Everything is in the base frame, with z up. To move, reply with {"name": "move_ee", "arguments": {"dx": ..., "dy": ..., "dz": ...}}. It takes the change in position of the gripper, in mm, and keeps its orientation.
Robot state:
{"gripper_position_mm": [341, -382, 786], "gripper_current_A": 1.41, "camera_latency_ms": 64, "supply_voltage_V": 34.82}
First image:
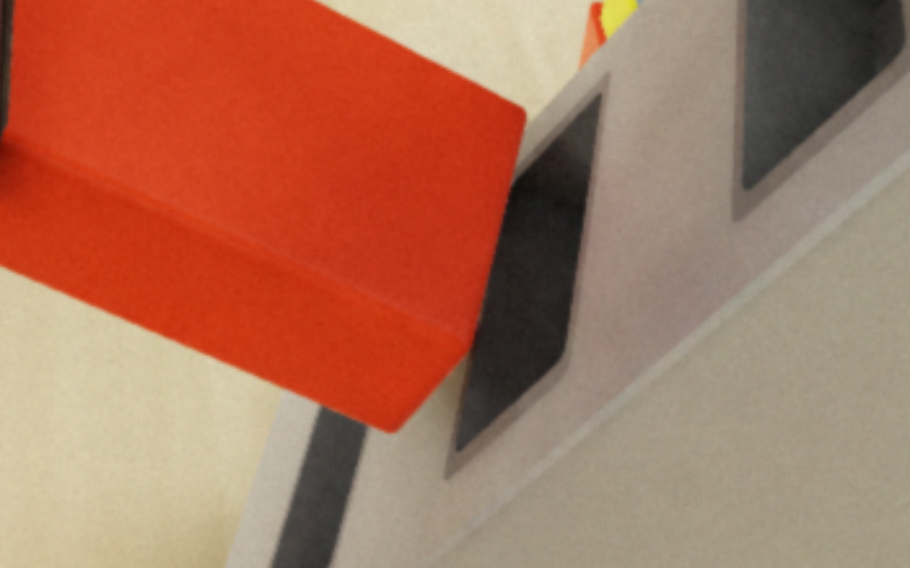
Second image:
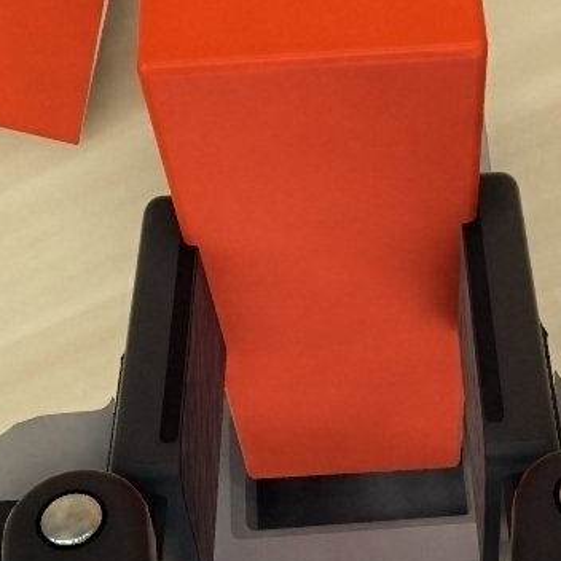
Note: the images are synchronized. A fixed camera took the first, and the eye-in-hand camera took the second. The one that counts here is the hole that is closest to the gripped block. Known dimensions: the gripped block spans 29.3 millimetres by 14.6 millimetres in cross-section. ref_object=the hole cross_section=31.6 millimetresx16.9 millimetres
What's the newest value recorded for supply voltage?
34.82 V
